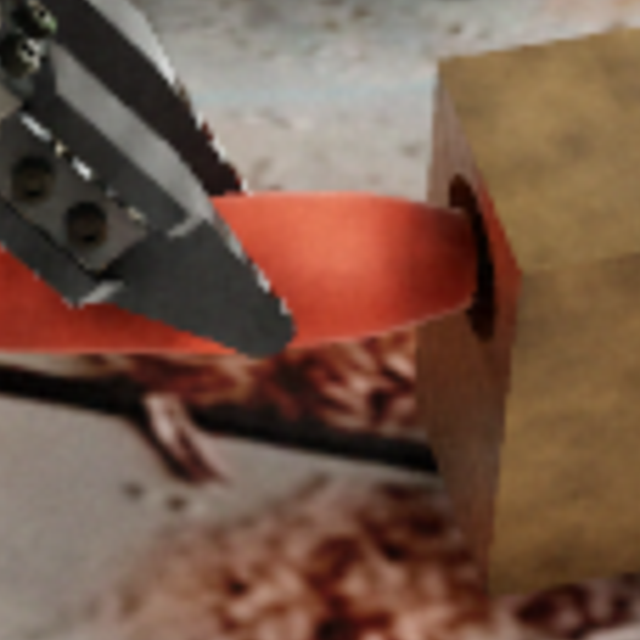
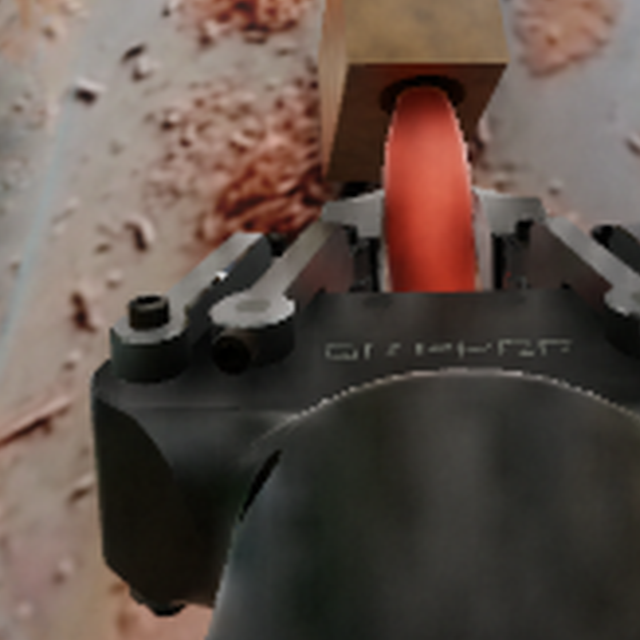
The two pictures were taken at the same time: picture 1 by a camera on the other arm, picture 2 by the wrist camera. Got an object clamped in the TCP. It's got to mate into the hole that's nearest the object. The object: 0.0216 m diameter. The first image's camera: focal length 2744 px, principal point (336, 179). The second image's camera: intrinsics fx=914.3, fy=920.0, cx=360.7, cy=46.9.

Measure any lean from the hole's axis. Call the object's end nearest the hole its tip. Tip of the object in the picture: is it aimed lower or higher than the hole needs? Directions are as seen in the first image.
lower
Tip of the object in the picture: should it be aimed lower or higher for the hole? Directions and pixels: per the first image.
higher
